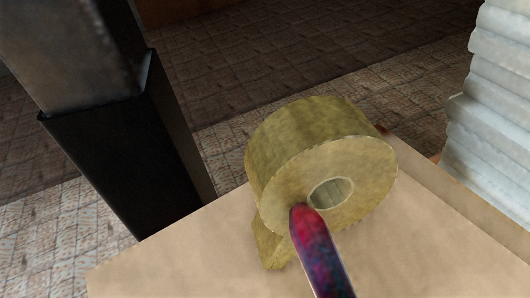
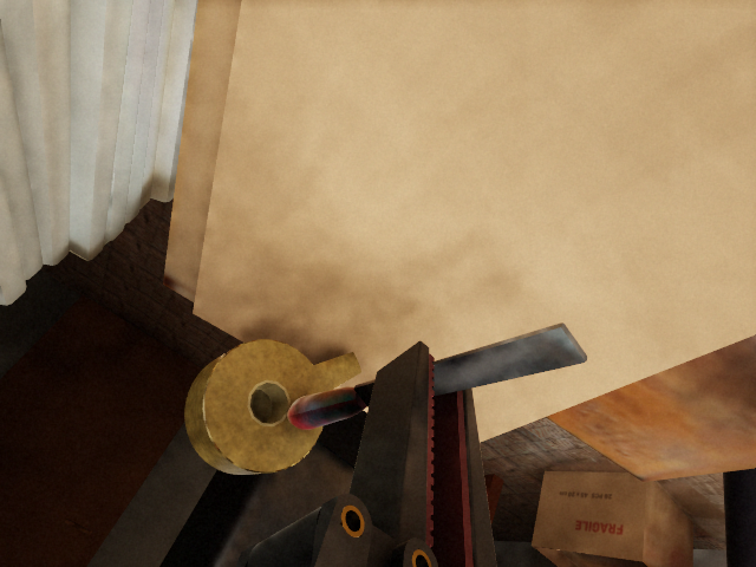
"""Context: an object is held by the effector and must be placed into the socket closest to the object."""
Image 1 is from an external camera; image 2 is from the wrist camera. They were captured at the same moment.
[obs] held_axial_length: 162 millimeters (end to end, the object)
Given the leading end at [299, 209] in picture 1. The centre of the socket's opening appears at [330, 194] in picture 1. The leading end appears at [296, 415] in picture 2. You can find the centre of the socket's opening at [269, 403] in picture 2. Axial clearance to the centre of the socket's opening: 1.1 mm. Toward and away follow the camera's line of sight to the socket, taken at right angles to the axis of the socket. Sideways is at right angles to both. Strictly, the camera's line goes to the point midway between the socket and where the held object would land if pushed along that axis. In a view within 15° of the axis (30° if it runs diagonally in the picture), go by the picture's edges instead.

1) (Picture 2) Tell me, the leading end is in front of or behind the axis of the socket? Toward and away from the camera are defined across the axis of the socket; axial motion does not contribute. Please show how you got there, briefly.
Picture 2: leading end at [296, 415], socket at [269, 403]
Picture 1: leading end at [299, 209], socket at [330, 194]
Let g be the gap along the axis, d the offset away from picture 2's camera, and s the offset downward in picture 2
s ≈ 9.7 mm
In picture 2 it looks 11.0 mm out along the axis: 0.42 g + 0.91 d - 0.04 s = 11.0
In picture 1 it looks -0.4 mm out along the axis: 0.82 g + 0.29 d - 0.49 s = -0.4
Solving: g = 1.1 mm, d = 12.0 mm
Final answer: behind

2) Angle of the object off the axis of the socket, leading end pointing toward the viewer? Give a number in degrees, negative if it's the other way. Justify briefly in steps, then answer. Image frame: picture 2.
Leading end at [296, 415]
50 mm back along its center line: [349, 401]
If it were straight, that would be at [347, 402]
The difference has a component of 1.6 px away from the viewer
At about 1.92 px/mm, that's 1.6 / 1.92 = 0.8 mm
Its back end leans asin(0.8 / 50) = 1° that way, so its leading end points toward the viewer
Final answer: 1
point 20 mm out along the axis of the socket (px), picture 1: [350, 230]
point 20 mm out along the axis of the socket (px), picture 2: [286, 397]
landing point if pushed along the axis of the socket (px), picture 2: [295, 415]
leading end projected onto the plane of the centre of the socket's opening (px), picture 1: [298, 207]
